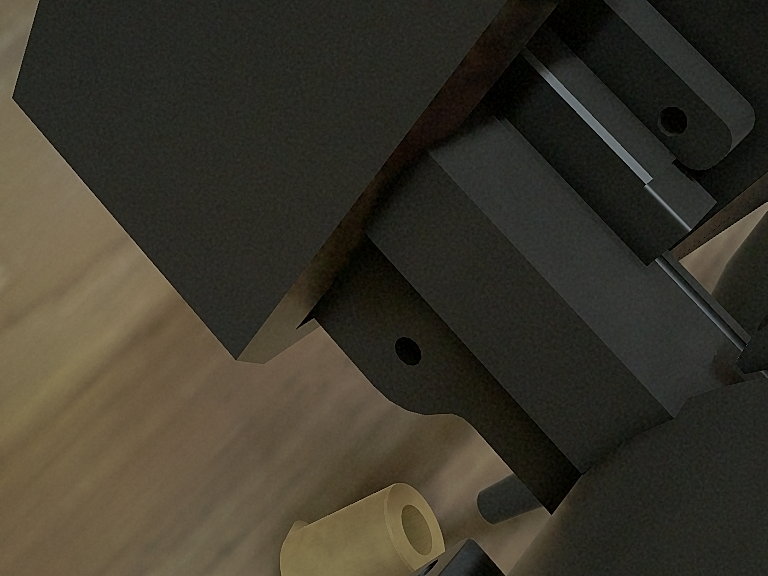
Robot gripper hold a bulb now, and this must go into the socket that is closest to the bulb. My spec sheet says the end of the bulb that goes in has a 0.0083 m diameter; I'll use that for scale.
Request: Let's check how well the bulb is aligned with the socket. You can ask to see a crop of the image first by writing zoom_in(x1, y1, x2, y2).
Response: zoom_in(400, 416, 560, 576)
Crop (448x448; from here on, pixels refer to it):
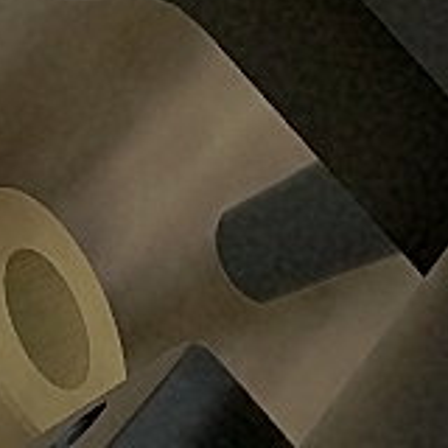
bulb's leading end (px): (237, 261)
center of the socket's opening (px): (47, 318)
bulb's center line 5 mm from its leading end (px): (300, 231)
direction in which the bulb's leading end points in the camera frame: [-0.76, 0.49, 0.43]
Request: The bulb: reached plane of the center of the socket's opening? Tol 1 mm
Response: no
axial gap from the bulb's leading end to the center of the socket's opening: 12 mm
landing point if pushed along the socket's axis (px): (90, 326)
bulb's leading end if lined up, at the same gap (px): (196, 251)
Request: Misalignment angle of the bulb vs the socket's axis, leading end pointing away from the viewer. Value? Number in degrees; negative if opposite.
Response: 3.3
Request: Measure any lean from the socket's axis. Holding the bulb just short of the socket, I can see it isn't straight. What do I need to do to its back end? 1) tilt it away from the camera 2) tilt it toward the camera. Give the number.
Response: 1
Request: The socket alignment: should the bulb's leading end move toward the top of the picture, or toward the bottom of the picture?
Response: up
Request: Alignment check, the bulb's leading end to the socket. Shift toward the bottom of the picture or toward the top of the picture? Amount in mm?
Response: 2 mm up
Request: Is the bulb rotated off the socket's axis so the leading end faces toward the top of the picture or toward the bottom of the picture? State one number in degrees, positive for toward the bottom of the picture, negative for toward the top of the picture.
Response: 1.4
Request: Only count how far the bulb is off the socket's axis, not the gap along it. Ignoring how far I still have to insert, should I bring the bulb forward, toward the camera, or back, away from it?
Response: I should bring it forward.
